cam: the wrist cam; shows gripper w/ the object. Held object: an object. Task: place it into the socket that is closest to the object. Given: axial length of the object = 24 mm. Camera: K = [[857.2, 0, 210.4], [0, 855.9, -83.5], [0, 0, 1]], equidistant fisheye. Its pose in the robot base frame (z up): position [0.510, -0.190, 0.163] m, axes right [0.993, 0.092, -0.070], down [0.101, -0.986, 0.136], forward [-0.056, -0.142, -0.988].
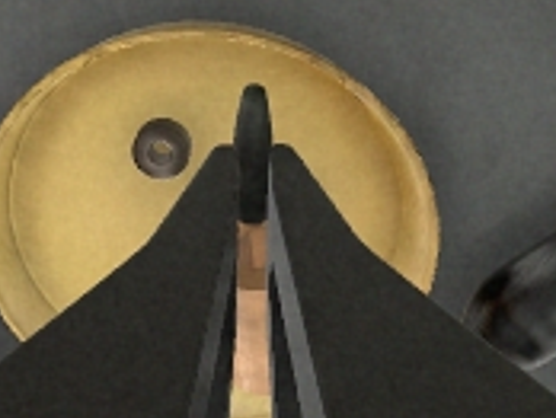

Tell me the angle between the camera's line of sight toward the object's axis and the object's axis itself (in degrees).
40°

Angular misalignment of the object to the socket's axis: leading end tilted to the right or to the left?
Left

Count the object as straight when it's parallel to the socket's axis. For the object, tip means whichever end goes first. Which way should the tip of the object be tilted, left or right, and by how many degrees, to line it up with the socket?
Right, 5 degrees

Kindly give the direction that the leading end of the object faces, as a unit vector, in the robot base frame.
[0.09, -0.92, -0.38]

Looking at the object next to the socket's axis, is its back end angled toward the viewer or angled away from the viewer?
Toward

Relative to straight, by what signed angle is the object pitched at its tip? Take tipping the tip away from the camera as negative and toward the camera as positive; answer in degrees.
-9°

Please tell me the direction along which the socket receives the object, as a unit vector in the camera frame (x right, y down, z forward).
[0.12, 0.92, 0.36]

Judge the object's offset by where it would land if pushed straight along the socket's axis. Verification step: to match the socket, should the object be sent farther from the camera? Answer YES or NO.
YES

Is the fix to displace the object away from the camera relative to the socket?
Yes

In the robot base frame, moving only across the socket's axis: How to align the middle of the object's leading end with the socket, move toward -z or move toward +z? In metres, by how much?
-z, 0.003 m

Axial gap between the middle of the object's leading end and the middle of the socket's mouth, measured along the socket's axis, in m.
0.010 m

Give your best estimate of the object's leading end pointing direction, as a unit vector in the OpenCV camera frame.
[0.03, 0.87, 0.50]

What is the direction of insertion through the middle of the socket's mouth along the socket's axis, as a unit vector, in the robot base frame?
[0.19, -0.95, -0.24]

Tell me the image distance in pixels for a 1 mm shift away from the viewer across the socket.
4.5

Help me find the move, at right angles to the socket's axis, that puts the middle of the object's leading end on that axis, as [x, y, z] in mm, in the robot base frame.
[0.3, 0.8, -3.1]

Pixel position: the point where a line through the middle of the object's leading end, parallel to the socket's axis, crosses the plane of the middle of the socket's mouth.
(258, 262)

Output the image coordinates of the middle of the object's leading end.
(252, 214)

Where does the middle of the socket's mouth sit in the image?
(261, 248)
